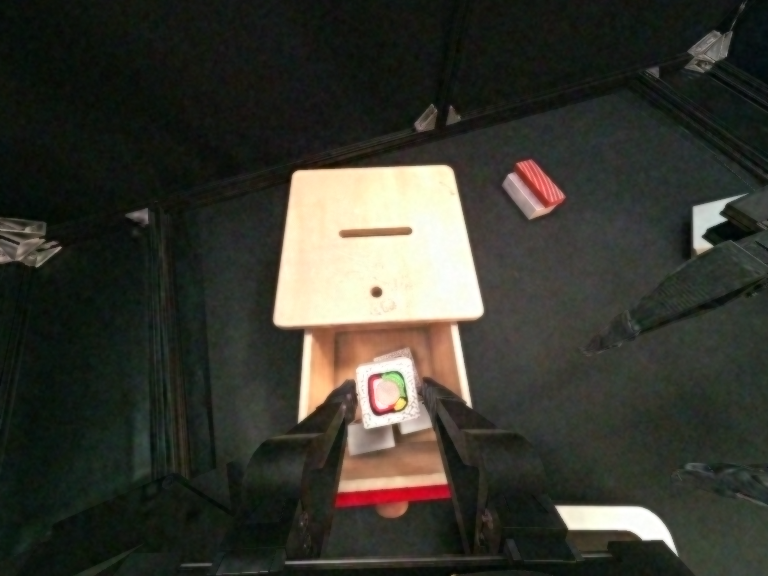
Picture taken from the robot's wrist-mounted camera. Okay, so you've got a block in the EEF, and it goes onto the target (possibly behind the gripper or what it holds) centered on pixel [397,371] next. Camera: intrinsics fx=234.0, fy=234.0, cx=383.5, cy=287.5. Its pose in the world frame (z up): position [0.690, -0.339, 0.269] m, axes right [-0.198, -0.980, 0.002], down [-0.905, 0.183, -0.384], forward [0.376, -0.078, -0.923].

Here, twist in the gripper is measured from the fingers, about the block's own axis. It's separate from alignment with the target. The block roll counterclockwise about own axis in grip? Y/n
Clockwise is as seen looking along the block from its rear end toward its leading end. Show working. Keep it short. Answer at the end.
Across its leading end, its midline runs from x=359, y=391 to x=410, y=381
Square in the fingers, that would run from x=359, y=388 to x=410, y=384
So it's rolled about 6° counterclockwise
Answer: Yes
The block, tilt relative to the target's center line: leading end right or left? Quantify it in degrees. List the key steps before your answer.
Leading end at x=385, y=386
20 mm back along its center line: x=387, y=391
If it were straight, that would be at x=385, y=386
The difference has a component of 2.1 px right
At about 1.54 px/mm, that's 2.1 / 1.54 = 1.4 mm
Its rear end leans asin(1.4 / 20) = 4° that way, so its leading end points left
Answer: 4° left
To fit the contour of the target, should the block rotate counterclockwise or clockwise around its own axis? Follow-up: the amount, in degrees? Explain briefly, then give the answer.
Across its leading end, its midline runs from x=359, y=391 to x=410, y=381
Matched to the target, that would run from x=360, y=395 to x=409, y=378
So it's rolled about 9° clockwise
Answer: 9° counterclockwise
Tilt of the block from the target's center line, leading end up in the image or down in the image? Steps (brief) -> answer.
Leading end at x=385, y=386
20 mm back along its center line: x=387, y=391
If it were straight, that would be at x=385, y=386
The difference has a component of 5.0 px down in the image
At about 1.68 px/mm, that's 5.0 / 1.68 = 3.0 mm
Its rear end leans asin(3.0 / 20) = 9° that way, so its leading end points up in the image
Answer: Up
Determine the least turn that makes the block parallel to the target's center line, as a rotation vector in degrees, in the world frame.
[-2, 9, 0]
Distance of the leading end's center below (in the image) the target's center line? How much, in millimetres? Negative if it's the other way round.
12.7
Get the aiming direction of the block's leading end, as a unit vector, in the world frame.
[0.16, 0.04, -0.99]
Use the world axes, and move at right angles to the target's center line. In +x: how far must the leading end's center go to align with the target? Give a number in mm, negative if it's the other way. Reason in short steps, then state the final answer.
Move right ≈ 11.5 mm, along [-0.20, -0.98, 0.00]
Move down in the image ≈ -12.7 mm, along [-0.98, 0.20, 0.00]
x: 11.5 × -0.2 + -12.7 × -0.98 = 10.1 mm
Answer: 10.1
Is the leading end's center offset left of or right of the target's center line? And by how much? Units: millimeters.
11.5 mm left
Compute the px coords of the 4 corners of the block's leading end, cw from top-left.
x=356, y=364, x=405, y=355, x=415, y=409, x=363, y=419
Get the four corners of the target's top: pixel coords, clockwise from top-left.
x=372, y=358, x=408, y=346, x=422, y=385, x=384, y=398
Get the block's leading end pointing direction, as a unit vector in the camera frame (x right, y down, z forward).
[-0.07, 0.24, 0.97]
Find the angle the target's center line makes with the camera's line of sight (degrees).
4
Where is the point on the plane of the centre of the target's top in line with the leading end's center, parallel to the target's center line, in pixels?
x=384, y=386
